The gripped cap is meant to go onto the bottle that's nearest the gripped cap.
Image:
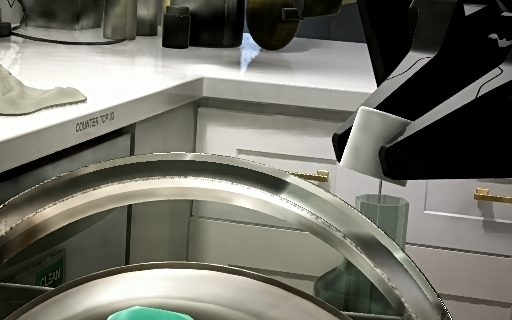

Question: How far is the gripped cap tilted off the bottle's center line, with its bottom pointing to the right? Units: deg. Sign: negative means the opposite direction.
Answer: -13
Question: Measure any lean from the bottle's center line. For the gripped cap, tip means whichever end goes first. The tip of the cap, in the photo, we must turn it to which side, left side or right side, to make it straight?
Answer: right
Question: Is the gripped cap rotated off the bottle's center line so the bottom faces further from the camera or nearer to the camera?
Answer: Nearer
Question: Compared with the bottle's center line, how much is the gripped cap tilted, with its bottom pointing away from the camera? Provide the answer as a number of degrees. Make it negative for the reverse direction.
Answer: -10
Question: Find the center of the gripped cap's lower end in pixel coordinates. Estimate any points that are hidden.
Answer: (372, 176)
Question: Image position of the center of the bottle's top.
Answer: (382, 199)
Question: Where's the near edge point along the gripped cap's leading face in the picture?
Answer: (373, 177)
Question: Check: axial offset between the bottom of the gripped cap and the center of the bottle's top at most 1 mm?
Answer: No
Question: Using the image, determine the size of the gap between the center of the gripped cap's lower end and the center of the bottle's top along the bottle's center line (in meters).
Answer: 0.0080 m
